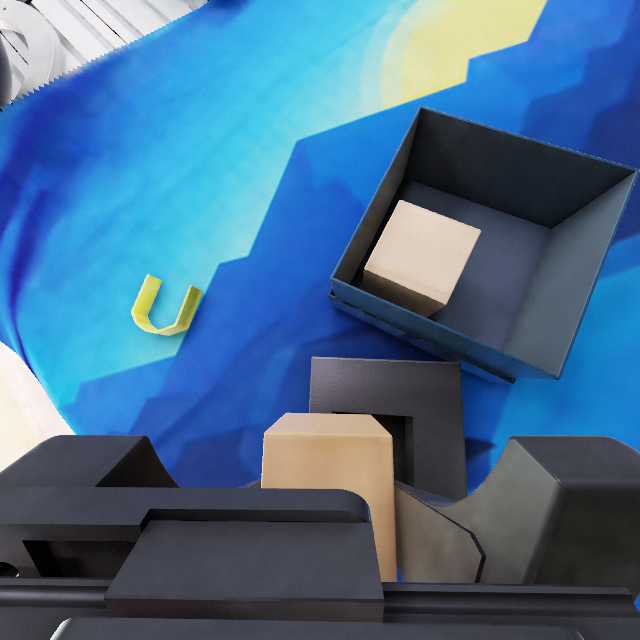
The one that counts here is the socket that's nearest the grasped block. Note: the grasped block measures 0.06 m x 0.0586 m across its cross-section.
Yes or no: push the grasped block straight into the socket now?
No. Swing the grasped block's rear end 5° left, pivoting on its leading end. Shift the grasped block 30.0 mm right and 4.3 mm farther from the camera. Then slide it straight in.
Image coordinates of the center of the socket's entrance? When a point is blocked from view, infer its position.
(371, 458)
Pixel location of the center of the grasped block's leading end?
(327, 461)
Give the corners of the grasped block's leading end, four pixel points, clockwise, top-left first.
(285, 412), (371, 414), (373, 514), (281, 511)
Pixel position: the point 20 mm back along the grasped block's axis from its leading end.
(327, 472)
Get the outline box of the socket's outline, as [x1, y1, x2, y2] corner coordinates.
[328, 411, 415, 510]
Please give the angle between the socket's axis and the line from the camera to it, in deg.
17
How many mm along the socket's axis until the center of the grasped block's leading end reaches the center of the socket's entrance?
26.4 mm
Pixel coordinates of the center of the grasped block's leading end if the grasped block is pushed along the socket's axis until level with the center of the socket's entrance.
(330, 449)
